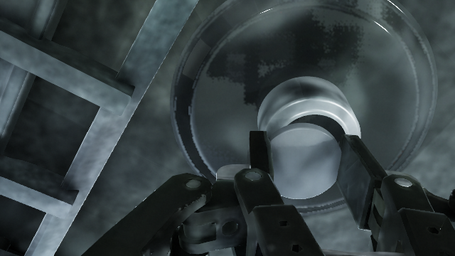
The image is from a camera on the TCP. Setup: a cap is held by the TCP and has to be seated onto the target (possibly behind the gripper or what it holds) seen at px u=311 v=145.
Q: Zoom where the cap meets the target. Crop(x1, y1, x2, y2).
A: crop(210, 70, 380, 240)
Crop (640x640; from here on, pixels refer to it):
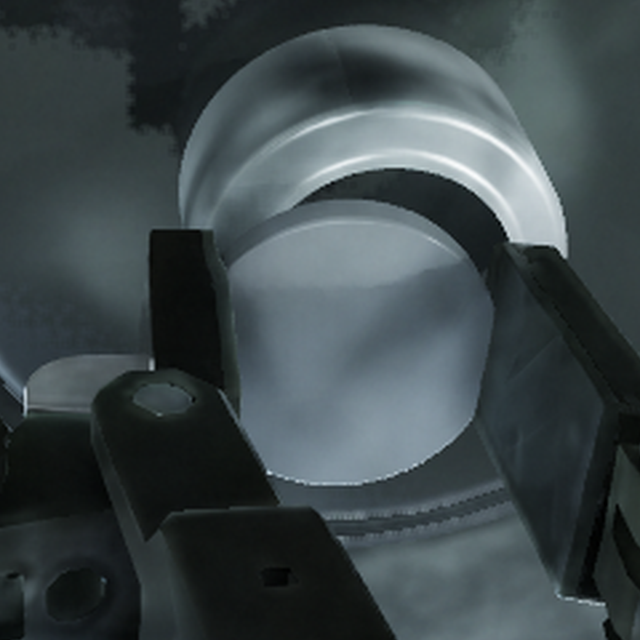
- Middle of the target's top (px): (381, 285)
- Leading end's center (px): (336, 333)
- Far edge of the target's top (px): (411, 393)
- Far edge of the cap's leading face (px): (371, 454)
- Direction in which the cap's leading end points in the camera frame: [0.02, -0.42, 0.91]
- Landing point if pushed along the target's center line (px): (327, 299)
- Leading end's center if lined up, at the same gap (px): (392, 319)
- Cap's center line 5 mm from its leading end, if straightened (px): (342, 358)

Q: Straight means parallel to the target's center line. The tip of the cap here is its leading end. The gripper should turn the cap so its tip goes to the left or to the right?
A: So the tip goes to the right.

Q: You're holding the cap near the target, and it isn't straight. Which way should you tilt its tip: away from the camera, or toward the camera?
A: toward

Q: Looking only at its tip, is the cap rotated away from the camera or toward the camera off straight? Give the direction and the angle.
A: Away from the camera, 3.1°
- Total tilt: 3.6°
